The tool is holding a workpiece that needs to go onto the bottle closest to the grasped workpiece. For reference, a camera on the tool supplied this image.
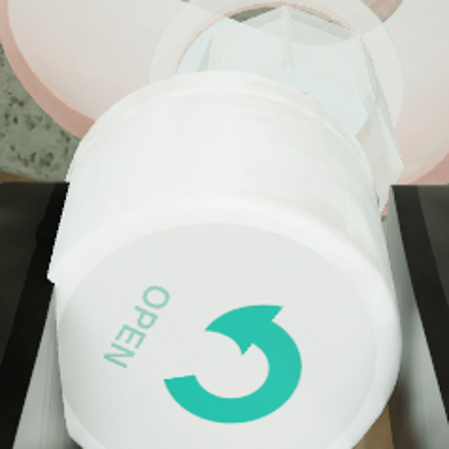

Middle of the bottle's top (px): [288, 168]
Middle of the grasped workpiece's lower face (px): [221, 207]
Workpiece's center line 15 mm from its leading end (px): [216, 298]
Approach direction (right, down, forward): [0.01, -0.34, 0.94]
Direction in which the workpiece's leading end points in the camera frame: [-0.01, -0.35, 0.94]
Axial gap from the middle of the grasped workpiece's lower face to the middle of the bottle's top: 10.0 mm
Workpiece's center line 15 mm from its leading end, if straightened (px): [213, 296]
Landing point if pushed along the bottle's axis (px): [225, 159]
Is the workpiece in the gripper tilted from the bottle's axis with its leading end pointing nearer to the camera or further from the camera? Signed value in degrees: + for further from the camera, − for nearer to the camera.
-1
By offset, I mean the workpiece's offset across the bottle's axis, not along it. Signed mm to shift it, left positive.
-7.0 mm
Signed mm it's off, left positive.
7.0 mm
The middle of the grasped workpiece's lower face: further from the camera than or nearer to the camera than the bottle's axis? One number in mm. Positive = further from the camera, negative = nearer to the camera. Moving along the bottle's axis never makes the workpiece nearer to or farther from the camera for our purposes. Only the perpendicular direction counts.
-0.8
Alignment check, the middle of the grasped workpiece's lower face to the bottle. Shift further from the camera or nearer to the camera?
Further
